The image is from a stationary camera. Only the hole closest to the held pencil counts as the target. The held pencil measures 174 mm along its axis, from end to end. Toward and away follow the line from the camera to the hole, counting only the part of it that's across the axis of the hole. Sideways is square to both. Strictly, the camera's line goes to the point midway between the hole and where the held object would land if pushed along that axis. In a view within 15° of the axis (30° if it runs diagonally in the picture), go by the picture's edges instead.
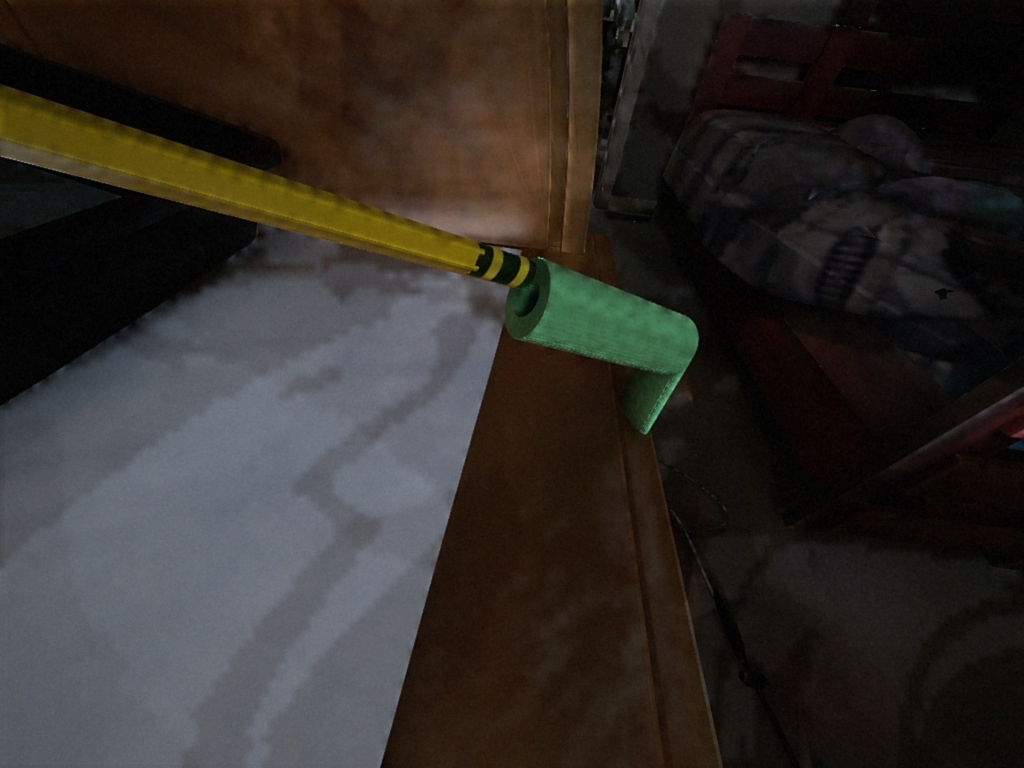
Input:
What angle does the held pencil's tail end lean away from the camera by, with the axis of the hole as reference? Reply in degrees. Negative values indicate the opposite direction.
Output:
-7
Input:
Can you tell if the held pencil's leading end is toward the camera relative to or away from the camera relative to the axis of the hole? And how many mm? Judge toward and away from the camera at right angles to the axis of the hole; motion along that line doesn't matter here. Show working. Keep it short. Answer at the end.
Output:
Leading end at (529, 275), hole at (525, 298)
Gap along the axis ≈ 2.1 mm
Pushed straight in, it lands at (536, 277)
Its miss has a component of 4.4 px toward the camera
Scale that way ≈ 2.23 px/mm
Offset = 4.4 / 2.23 = 2.0 mm
=> 2.0 mm toward
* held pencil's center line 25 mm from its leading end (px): (418, 242)
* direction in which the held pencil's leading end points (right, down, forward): [0.80, 0.04, 0.60]
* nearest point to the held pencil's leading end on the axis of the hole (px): (517, 296)
